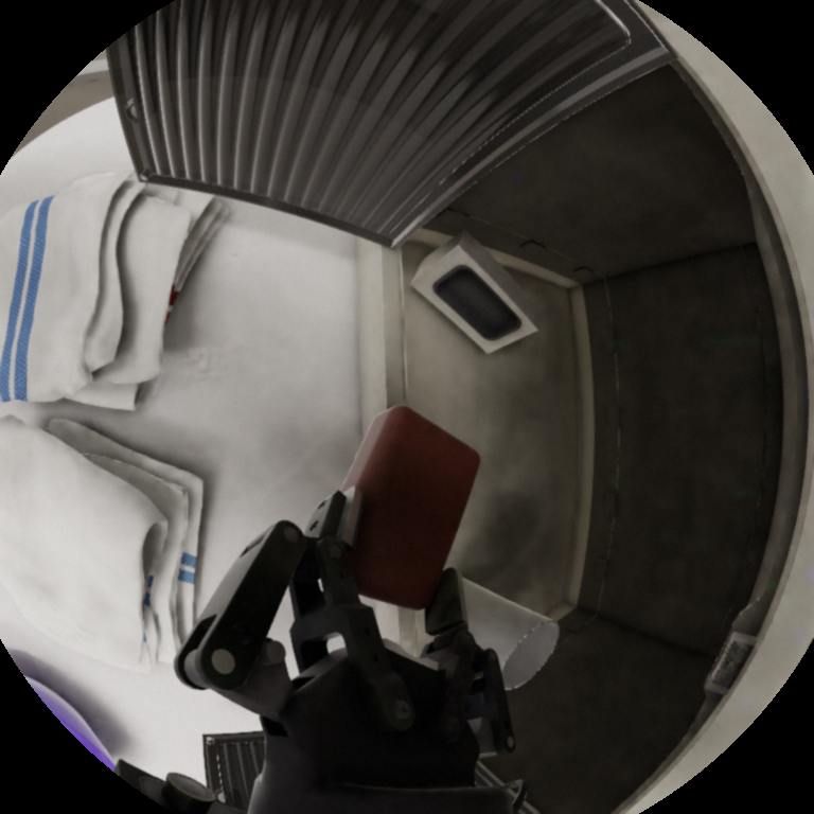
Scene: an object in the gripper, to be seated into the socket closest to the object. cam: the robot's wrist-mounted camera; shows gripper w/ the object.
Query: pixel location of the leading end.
[431, 431]

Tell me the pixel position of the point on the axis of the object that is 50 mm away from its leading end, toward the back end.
[400, 510]

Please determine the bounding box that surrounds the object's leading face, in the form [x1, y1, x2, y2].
[381, 401, 481, 455]

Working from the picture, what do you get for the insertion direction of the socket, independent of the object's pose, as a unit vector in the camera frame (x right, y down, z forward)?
[0.32, -0.81, 0.49]

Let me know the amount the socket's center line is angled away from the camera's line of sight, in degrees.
39°

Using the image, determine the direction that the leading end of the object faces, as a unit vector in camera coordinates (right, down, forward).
[0.36, -0.84, 0.41]

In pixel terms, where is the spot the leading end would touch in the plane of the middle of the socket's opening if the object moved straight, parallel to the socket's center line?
[470, 309]

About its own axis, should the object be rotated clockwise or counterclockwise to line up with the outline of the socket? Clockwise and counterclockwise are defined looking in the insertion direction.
clockwise

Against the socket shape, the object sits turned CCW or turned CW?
CCW

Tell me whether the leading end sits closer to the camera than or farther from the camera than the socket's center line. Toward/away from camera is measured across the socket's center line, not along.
farther

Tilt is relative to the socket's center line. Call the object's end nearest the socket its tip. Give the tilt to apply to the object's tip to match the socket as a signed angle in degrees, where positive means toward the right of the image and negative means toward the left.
-2°

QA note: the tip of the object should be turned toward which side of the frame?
Left

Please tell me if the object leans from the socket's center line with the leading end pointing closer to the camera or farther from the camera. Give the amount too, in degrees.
closer, 5°

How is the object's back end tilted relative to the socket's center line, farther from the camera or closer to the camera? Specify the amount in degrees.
farther, 5°

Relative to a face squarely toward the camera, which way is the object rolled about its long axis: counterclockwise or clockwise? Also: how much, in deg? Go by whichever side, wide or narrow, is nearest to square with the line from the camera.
clockwise, 28°
